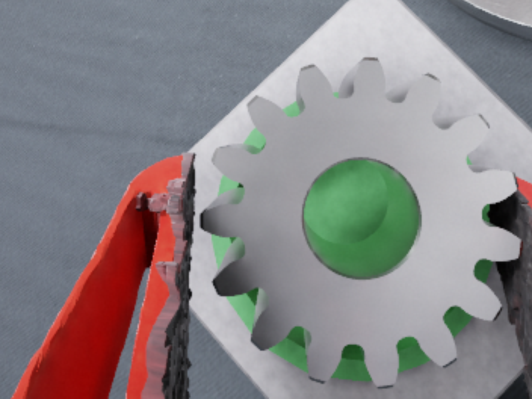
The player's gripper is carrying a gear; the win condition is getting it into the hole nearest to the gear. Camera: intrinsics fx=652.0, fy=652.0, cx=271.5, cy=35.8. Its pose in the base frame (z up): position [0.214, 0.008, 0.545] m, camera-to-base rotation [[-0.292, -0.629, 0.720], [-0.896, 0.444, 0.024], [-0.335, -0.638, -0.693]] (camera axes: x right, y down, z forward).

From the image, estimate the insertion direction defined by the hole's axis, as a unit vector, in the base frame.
[0.59, 0.06, -0.81]

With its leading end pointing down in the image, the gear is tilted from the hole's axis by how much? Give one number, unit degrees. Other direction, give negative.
-2

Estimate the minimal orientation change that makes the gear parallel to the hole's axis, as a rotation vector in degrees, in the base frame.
[0, 2, 0]

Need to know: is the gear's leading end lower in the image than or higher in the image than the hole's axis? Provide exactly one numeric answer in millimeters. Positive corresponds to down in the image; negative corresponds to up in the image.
-6.2

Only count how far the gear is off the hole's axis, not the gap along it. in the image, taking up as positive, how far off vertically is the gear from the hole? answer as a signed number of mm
+6.2 mm

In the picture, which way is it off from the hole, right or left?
left

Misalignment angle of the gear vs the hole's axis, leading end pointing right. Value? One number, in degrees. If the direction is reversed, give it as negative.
-1

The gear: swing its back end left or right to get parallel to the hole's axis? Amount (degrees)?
Left, 1°

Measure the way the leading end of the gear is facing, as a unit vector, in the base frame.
[0.62, 0.07, -0.78]

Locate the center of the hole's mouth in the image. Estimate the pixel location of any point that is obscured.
(351, 230)

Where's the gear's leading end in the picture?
(343, 198)

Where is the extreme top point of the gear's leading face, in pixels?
(341, 73)

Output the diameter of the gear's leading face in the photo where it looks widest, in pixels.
256 px

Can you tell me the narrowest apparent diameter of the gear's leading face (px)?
247 px

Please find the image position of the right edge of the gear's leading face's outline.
(469, 198)

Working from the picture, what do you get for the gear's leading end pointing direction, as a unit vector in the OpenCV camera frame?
[0.02, 0.15, 0.99]

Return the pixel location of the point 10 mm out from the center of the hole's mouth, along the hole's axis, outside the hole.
(356, 237)

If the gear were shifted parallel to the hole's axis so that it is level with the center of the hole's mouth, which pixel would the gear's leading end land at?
(340, 194)
